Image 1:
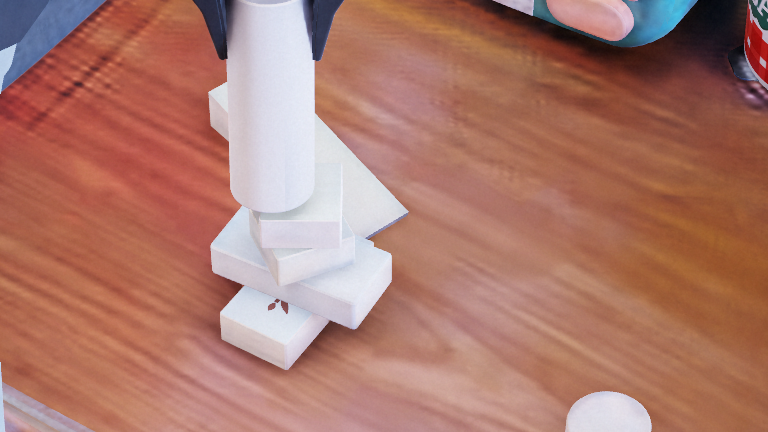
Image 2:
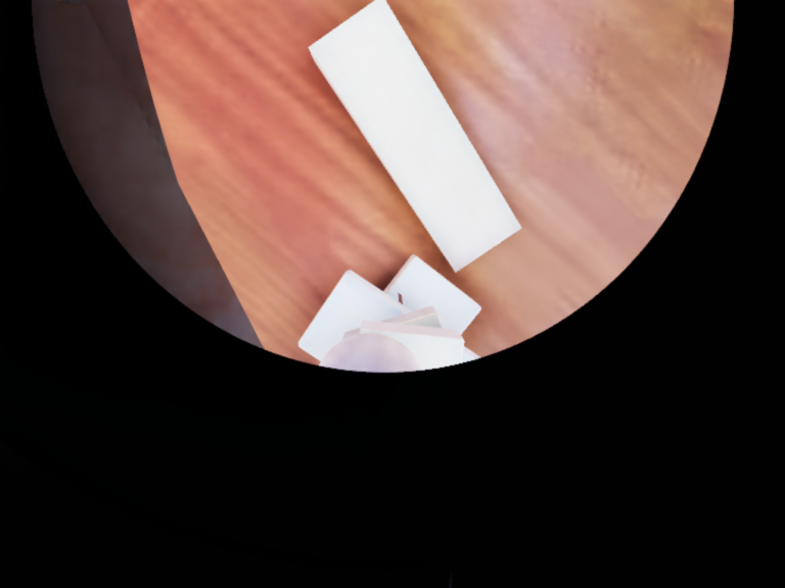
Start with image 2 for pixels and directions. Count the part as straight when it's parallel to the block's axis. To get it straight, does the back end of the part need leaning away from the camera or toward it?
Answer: Away from the camera

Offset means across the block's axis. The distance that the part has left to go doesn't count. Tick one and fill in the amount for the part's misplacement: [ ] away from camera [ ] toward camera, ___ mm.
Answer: Toward camera, 0.7 mm

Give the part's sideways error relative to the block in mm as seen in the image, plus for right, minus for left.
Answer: -10.2 mm
